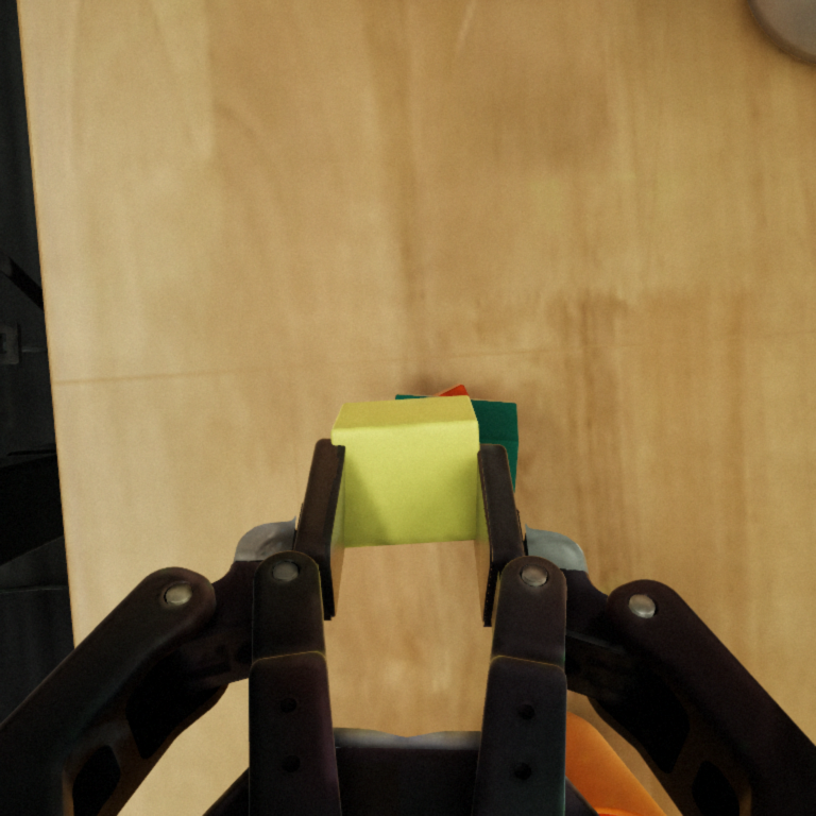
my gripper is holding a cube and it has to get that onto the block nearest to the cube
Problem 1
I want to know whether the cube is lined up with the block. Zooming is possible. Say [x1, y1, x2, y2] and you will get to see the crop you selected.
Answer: [240, 330, 620, 710]
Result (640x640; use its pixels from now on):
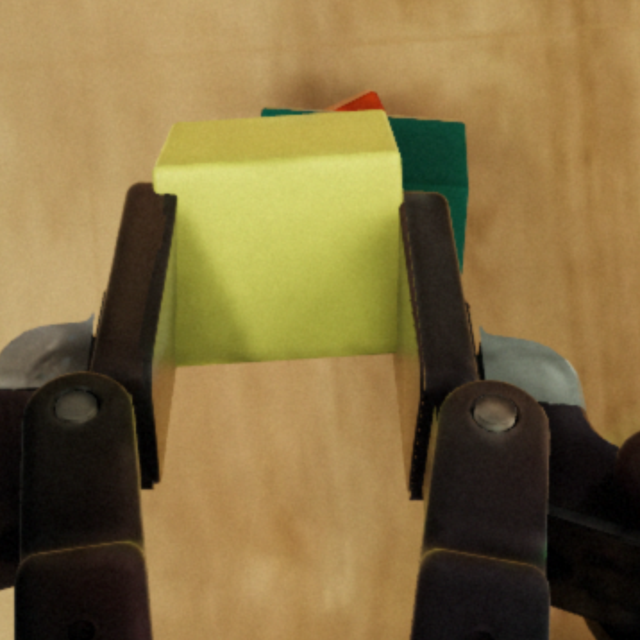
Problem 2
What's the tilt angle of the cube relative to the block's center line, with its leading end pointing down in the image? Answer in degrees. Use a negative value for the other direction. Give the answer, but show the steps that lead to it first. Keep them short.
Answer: Leading end at (284, 209)
20 mm back along its center line: (282, 228)
If it were straight, that would be at (282, 225)
The difference has a component of 3.9 px down in the image
At about 6.96 px/mm, that's 3.9 / 6.96 = 0.6 mm
Its back end leans asin(0.6 / 20) = 2° that way, so its leading end points up in the image
Answer: -2
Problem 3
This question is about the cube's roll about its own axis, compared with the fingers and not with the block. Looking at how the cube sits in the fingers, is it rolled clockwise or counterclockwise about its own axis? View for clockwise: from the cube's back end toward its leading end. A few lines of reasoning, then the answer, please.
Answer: Across its leading end, its midline runs from (178, 216) to (390, 202)
Square in the fingers, that would run from (178, 207) to (390, 211)
So it's rolled about 5° counterclockwise
Answer: counterclockwise
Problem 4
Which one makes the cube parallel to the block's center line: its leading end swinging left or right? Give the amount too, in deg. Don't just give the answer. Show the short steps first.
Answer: Leading end at (284, 209)
20 mm back along its center line: (282, 228)
If it were straight, that would be at (282, 225)
The difference has a component of 0.6 px right
At about 6.97 px/mm, that's 0.6 / 6.97 = 0.1 mm
Its back end leans asin(0.1 / 20) = 0° that way
Answer: 0°
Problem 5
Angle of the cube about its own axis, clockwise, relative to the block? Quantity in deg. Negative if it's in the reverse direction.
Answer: -8
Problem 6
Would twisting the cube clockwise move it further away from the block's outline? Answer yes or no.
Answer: No
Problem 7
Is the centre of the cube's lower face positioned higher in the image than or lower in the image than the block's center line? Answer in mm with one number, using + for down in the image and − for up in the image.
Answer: -5.0
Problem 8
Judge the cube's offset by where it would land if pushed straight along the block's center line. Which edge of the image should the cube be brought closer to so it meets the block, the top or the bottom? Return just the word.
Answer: bottom
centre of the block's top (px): (359, 224)
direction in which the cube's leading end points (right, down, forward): [0.01, -0.08, 1.00]
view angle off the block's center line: 7°
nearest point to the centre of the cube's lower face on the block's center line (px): (365, 241)
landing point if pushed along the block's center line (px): (286, 196)
